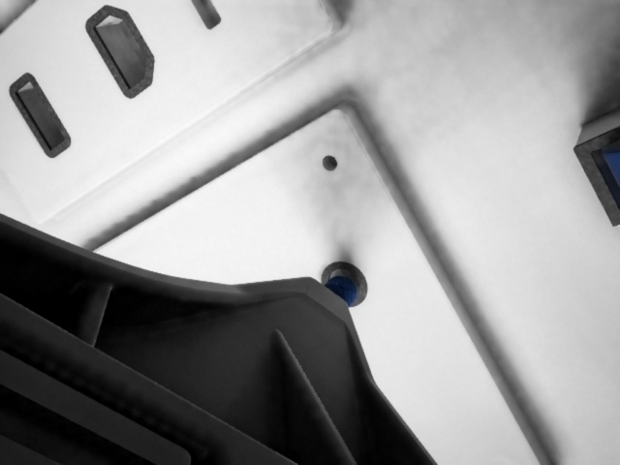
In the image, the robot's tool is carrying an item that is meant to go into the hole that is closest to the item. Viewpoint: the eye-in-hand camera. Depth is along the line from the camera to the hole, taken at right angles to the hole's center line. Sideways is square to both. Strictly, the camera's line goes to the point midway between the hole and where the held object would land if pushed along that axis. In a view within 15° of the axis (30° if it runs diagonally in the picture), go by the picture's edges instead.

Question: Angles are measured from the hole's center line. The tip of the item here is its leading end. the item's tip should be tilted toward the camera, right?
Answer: yes
